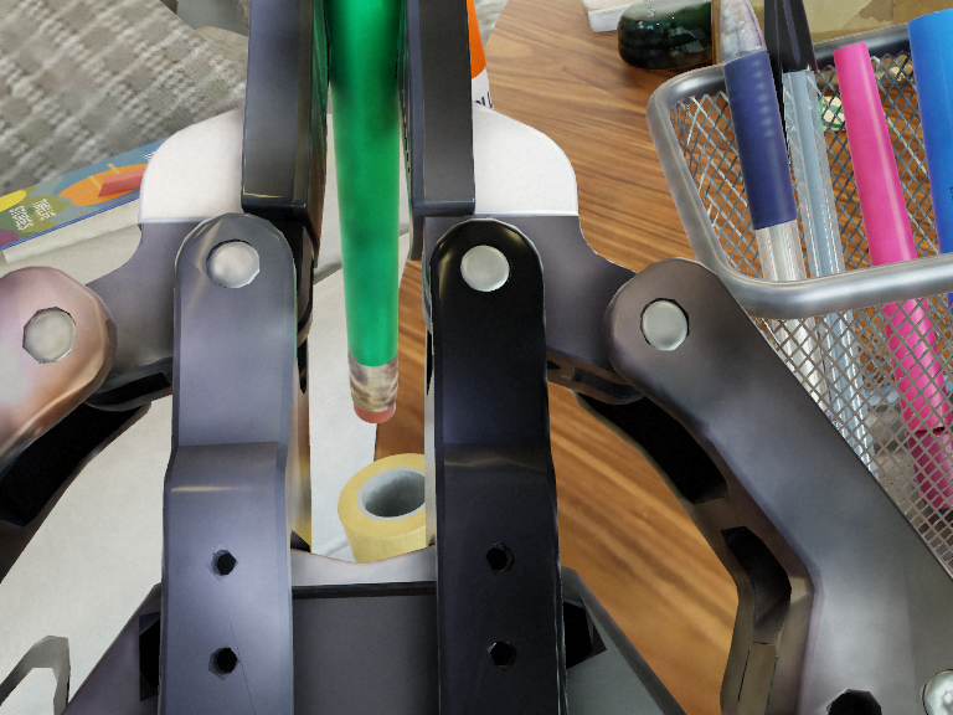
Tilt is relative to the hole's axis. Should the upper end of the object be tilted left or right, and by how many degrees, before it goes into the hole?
Left, 6.3 degrees

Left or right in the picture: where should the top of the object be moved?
Left

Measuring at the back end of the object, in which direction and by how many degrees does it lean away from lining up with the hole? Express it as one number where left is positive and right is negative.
-6.3°

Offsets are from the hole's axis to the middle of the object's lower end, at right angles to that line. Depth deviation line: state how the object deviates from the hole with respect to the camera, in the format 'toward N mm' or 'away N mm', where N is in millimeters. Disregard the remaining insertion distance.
away 1.4 mm

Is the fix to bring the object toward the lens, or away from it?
Toward the lens, 1.4 mm.

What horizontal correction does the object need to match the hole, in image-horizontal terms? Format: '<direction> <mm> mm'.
left 1.2 mm

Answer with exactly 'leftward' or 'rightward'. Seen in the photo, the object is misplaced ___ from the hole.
rightward

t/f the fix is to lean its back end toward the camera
false

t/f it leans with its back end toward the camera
true
